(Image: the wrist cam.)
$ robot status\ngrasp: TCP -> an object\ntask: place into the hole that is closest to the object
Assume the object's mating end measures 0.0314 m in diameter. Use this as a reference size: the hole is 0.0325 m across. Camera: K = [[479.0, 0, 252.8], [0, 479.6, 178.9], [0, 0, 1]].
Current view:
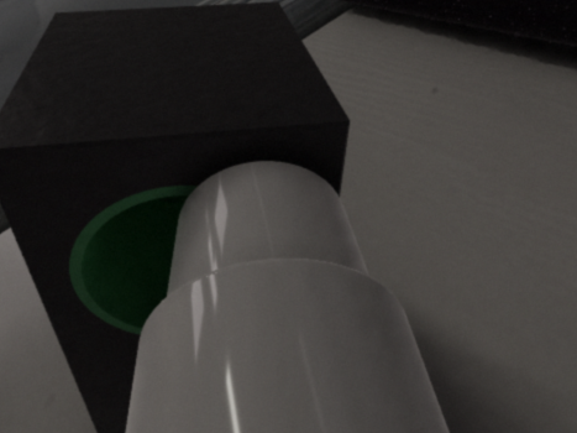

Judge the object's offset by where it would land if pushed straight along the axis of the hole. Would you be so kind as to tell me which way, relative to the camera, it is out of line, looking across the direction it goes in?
Toward the camera
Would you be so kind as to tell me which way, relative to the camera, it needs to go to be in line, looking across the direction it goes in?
Away from the camera
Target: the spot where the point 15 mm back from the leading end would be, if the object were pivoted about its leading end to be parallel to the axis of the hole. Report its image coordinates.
(279, 302)
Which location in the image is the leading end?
(261, 223)
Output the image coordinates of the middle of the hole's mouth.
(184, 271)
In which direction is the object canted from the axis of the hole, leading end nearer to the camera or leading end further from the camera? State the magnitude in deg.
1° nearer
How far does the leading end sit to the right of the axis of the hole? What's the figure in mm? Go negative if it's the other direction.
13.1
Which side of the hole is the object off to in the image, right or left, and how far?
Right, 13.1 mm
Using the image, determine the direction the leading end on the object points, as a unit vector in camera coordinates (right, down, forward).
[-0.06, -0.62, 0.78]
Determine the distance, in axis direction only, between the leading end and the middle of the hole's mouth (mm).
1.9
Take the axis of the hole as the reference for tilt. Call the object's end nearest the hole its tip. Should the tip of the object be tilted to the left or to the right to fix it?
The tip should be tilted to the left.
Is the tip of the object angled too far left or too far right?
Too far right
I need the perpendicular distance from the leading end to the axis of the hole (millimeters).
16.6
